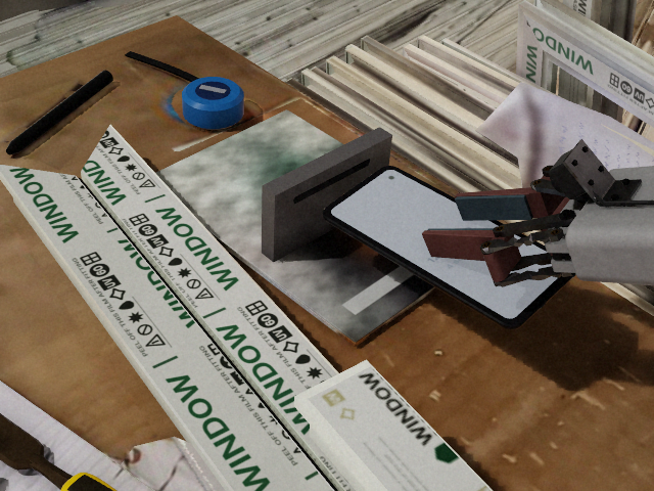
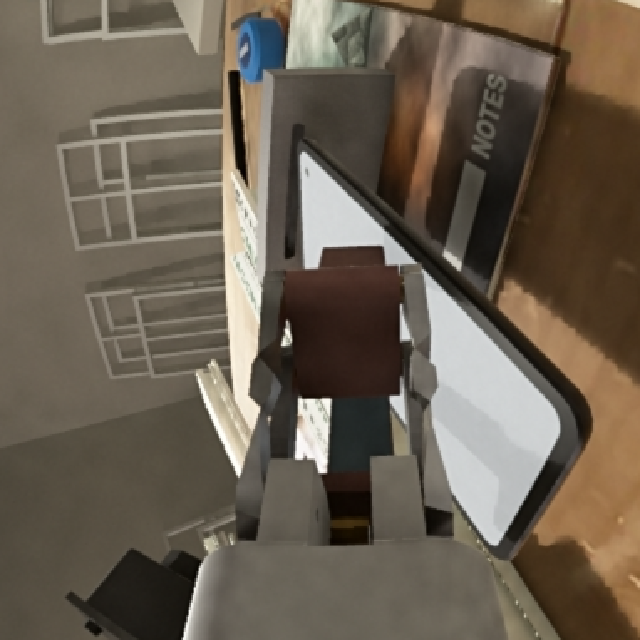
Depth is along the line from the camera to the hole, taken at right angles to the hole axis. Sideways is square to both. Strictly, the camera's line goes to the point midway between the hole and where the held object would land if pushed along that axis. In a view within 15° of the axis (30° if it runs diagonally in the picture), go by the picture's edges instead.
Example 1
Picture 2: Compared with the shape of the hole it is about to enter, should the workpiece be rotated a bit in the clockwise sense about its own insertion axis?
Yes

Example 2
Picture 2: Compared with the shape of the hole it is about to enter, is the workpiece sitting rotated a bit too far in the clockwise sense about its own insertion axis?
No

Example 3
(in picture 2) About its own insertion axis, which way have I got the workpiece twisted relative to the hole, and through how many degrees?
Counterclockwise, through 5 degrees.

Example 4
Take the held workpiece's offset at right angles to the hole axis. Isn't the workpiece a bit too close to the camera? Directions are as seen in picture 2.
Yes

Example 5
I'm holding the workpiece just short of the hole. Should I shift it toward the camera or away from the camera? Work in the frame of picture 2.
I should shift it away from the camera.

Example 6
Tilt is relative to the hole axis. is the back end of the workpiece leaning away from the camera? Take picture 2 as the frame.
no

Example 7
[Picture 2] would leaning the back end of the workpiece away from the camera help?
yes

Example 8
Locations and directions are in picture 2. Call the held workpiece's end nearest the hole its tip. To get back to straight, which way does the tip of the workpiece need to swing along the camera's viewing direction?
Toward the camera
